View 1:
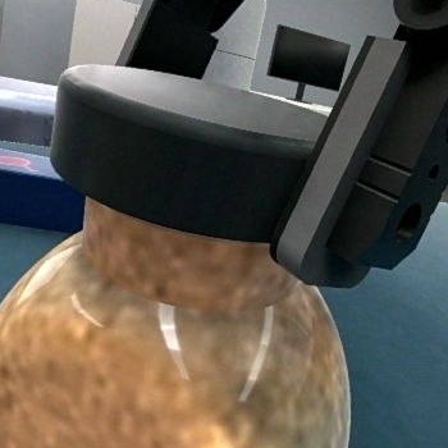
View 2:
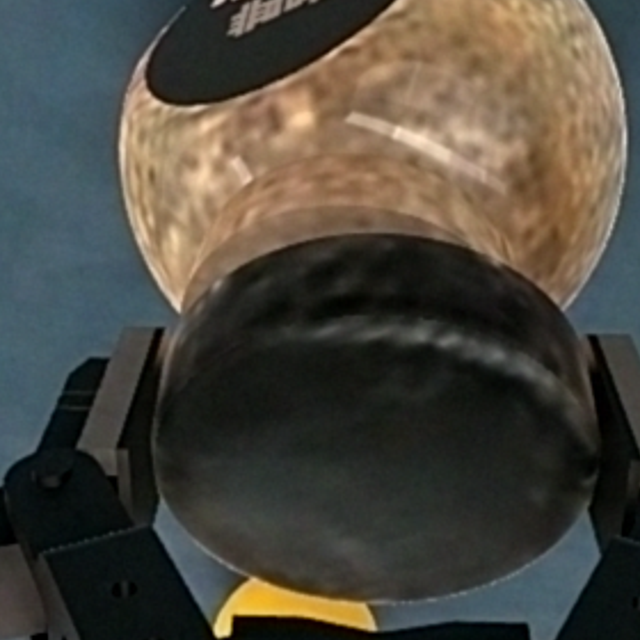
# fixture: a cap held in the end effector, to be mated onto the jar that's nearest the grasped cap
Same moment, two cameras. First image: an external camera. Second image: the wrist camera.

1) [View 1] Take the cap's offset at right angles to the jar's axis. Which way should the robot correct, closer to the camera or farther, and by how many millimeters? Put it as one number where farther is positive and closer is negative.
+5.6 mm
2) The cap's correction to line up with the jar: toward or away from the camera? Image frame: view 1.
Away
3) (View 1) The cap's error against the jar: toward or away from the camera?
Toward
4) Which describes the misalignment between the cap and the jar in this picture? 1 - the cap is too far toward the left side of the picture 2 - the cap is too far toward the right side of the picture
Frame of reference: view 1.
1
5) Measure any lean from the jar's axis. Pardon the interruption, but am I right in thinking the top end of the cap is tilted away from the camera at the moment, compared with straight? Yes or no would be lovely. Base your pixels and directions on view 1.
No
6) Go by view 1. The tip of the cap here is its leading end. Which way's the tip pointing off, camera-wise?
Away from the camera.
